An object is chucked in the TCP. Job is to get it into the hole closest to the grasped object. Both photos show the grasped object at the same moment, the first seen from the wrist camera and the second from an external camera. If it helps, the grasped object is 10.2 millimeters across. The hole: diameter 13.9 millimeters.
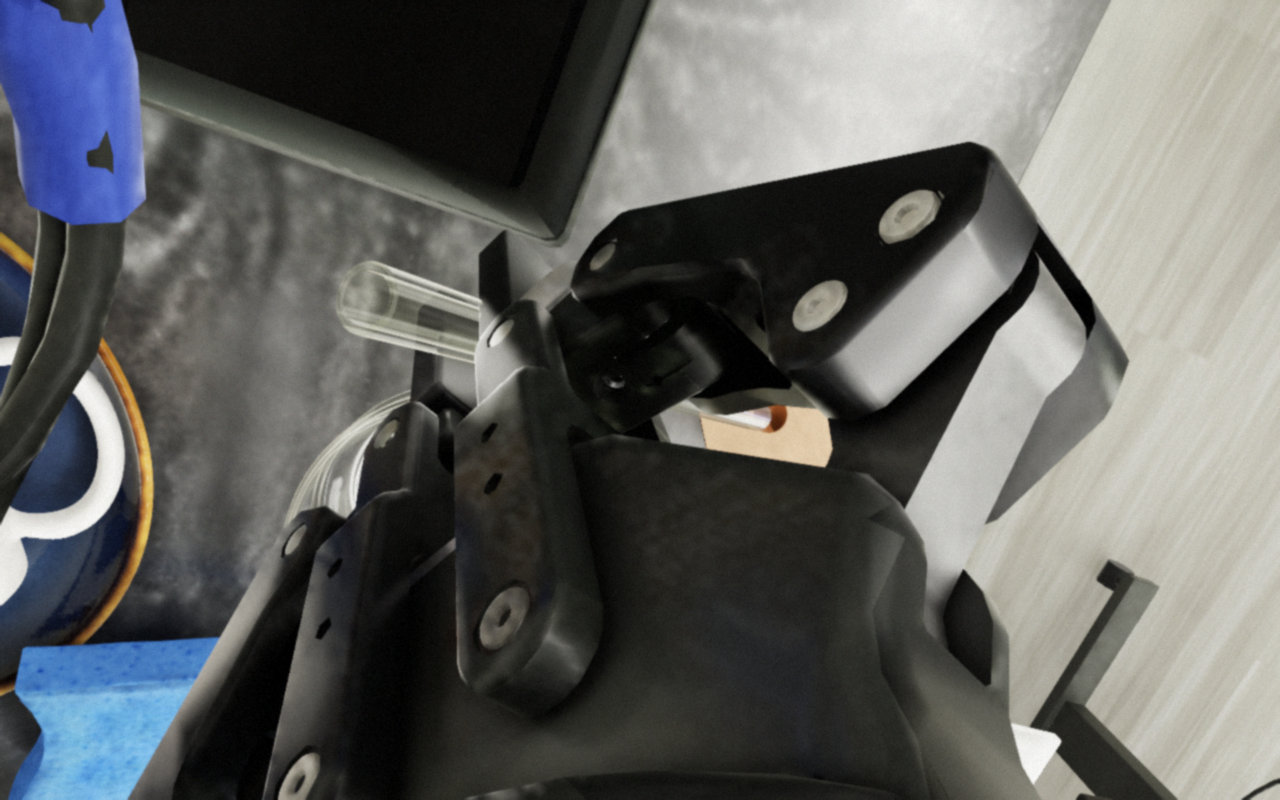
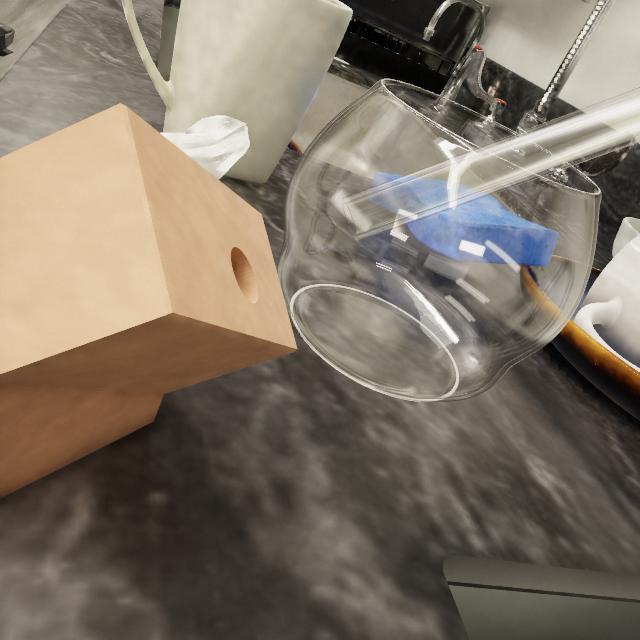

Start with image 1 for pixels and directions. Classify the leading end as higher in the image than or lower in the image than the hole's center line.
Lower
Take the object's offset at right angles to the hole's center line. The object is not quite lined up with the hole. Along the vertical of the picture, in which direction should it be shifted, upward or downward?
Upward
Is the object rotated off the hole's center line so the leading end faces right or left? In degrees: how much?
0°
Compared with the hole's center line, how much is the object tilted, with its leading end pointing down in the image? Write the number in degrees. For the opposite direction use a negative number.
0
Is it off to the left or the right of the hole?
right
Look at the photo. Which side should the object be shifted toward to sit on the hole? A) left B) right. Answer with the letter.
A
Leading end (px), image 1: [757, 415]
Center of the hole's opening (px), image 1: [768, 414]
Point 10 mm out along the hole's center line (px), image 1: [762, 412]
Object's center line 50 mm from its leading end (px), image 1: [714, 403]
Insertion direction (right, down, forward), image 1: [0.37, 0.09, 0.93]
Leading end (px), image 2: [349, 220]
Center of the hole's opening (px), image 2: [244, 275]
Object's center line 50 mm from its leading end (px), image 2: [579, 136]
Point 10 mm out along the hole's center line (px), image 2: [283, 261]
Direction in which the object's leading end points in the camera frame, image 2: [-0.92, 0.30, 0.23]
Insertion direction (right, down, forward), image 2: [-0.92, 0.31, 0.23]
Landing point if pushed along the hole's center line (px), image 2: [238, 261]
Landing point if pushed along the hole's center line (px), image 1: [775, 421]
